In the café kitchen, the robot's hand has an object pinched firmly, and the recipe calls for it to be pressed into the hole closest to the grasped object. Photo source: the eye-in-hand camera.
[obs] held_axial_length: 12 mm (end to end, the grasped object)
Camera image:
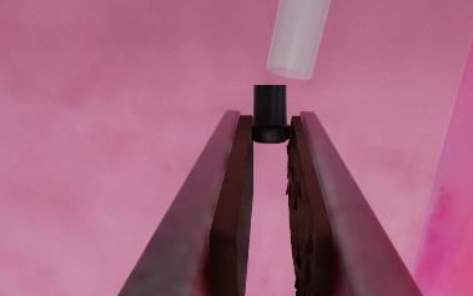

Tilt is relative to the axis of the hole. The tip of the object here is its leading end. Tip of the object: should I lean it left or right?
Right.
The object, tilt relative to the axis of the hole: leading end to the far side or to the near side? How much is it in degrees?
Far side, 13.8 deg
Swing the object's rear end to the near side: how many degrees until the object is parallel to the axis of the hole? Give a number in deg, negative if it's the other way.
-13.8
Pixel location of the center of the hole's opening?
[288, 72]
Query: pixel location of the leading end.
[269, 84]
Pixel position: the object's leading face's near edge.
[268, 84]
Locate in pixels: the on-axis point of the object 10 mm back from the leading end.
[270, 131]
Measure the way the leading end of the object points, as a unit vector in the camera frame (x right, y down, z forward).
[0.00, -0.99, -0.15]
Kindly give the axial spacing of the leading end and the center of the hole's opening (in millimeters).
3.3 mm
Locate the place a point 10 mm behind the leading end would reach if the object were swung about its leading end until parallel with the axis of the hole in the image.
[261, 128]
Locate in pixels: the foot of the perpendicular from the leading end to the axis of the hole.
[285, 87]
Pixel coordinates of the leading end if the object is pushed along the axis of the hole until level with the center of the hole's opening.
[273, 69]
